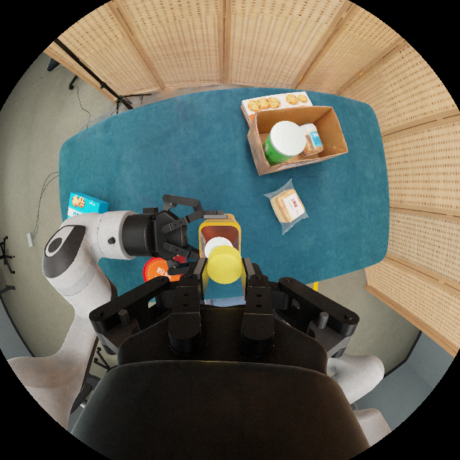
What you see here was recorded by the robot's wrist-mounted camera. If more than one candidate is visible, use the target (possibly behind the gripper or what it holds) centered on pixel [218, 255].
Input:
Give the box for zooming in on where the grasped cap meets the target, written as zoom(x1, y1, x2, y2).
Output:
zoom(180, 200, 280, 300)
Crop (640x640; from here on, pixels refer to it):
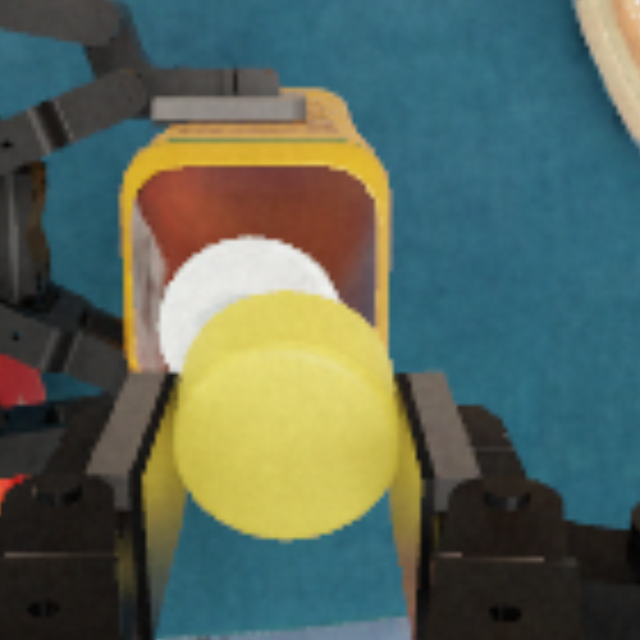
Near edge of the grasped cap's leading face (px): (293, 289)

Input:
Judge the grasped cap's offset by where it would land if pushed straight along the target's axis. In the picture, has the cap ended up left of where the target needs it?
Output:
No

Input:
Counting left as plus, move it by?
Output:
6.1 mm

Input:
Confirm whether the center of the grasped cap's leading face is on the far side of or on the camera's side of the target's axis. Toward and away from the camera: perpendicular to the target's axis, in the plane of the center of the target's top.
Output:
Camera's side

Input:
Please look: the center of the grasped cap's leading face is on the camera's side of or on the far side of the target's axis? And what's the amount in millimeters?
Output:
Camera's side, 2.7 mm
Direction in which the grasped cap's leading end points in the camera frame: [-0.03, -0.32, 0.95]
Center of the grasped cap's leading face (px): (286, 387)

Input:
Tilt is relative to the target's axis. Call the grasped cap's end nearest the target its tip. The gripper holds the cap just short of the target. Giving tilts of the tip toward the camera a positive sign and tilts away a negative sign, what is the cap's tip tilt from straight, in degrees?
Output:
+9°
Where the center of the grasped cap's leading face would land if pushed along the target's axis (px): (286, 345)
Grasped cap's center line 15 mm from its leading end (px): (287, 441)
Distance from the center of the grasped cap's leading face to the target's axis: 6.7 mm
